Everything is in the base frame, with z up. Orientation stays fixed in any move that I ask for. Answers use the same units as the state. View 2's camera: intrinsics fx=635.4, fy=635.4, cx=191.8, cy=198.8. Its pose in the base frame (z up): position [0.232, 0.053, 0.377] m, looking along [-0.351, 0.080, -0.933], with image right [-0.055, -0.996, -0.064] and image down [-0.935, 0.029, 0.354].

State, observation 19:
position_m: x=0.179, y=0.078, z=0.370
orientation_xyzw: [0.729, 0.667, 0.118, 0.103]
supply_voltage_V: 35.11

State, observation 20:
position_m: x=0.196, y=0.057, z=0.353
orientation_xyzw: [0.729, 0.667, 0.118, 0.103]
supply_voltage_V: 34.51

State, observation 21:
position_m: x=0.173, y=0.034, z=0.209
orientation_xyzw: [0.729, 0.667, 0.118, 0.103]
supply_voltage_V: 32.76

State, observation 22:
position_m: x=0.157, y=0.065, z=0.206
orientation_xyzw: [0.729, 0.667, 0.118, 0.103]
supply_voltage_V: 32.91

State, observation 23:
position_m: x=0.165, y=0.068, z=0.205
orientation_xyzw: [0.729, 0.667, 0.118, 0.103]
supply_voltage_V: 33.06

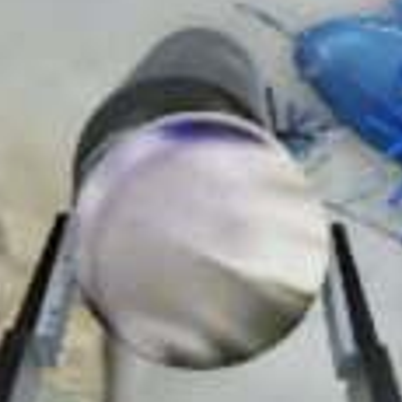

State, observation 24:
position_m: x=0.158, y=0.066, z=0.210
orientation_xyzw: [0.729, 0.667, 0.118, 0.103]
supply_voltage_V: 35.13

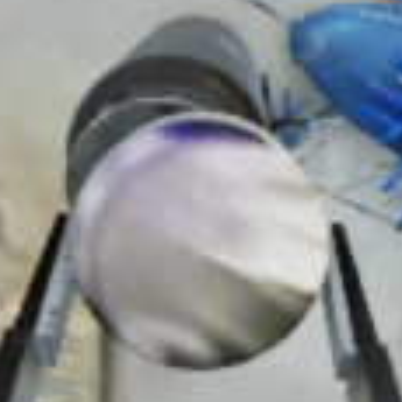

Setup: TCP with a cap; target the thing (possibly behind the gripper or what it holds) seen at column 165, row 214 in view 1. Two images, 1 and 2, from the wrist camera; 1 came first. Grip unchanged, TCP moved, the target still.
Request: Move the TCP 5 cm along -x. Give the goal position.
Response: x=0.108, y=0.066, z=0.210
